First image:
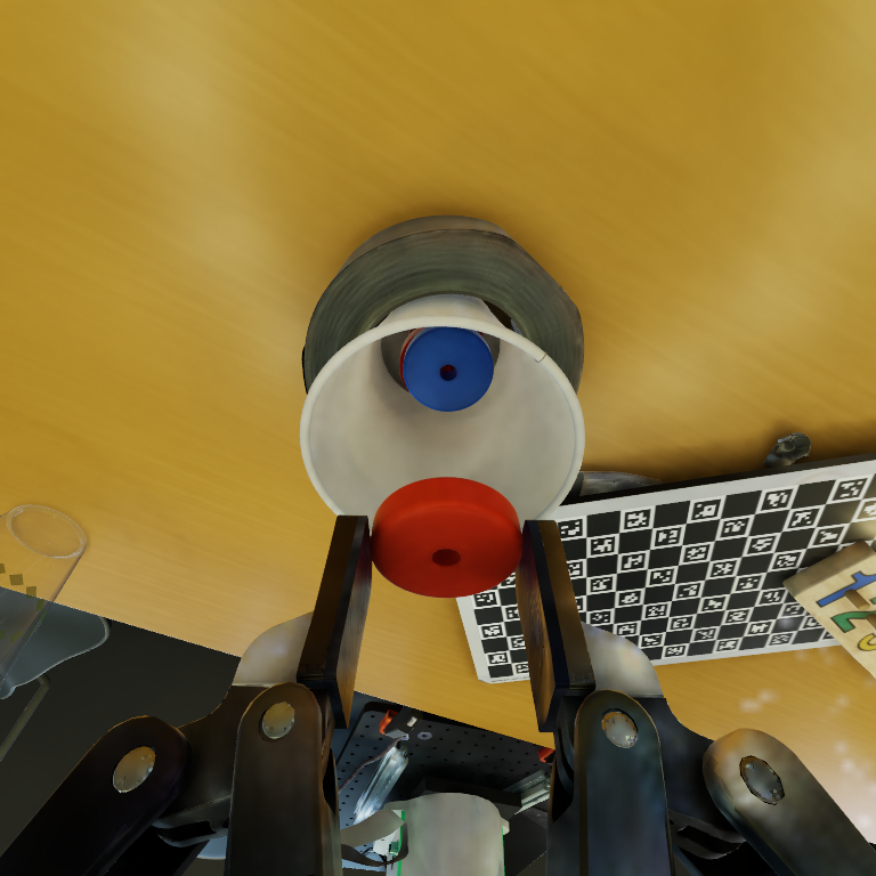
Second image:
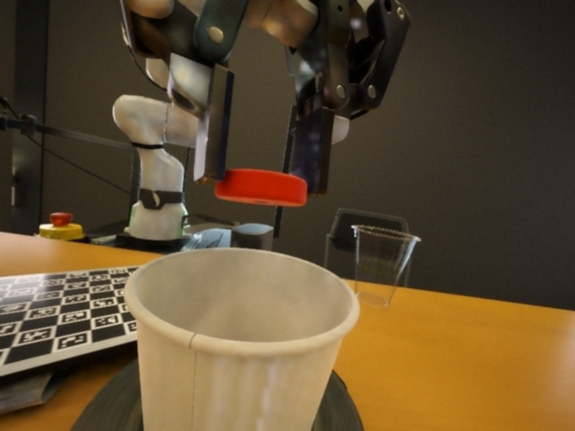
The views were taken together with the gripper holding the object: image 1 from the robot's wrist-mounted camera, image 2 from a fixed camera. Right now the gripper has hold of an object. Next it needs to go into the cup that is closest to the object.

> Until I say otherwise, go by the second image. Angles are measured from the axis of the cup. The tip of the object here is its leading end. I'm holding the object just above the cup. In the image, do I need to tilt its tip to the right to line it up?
No
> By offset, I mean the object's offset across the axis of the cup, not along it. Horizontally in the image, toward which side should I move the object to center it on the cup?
The right.
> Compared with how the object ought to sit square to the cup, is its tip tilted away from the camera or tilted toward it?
Toward it
